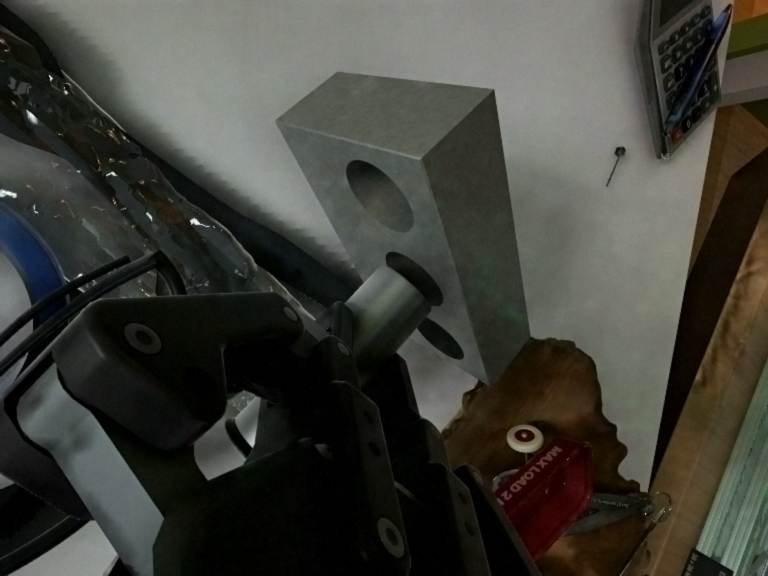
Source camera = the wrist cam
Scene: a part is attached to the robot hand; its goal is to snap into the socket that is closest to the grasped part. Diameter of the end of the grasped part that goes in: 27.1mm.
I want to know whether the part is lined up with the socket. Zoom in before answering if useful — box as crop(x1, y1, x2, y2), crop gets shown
crop(330, 220, 470, 360)
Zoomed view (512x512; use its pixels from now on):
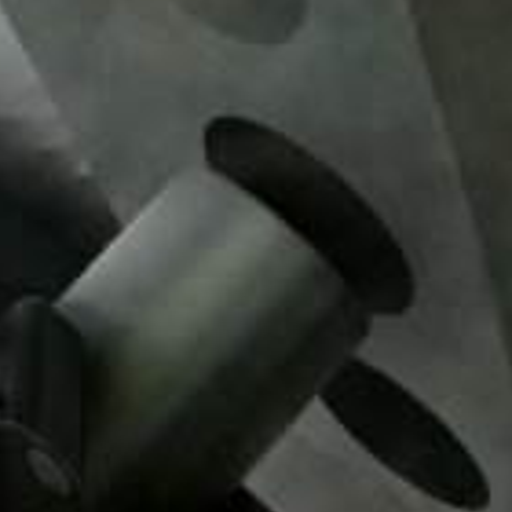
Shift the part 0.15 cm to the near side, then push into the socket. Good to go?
Not yet. Tilt the part's tail end 10.0° to the near side, pivoting on its leading end. Then make that move, and push it straight in.
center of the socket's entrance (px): (305, 218)
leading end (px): (280, 246)
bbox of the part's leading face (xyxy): [188, 160, 375, 330]
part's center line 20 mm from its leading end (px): (155, 384)
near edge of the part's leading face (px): (296, 229)
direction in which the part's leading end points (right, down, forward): [0.67, -0.73, 0.14]
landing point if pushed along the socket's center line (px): (302, 222)
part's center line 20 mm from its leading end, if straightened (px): (156, 379)
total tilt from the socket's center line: 10.0°
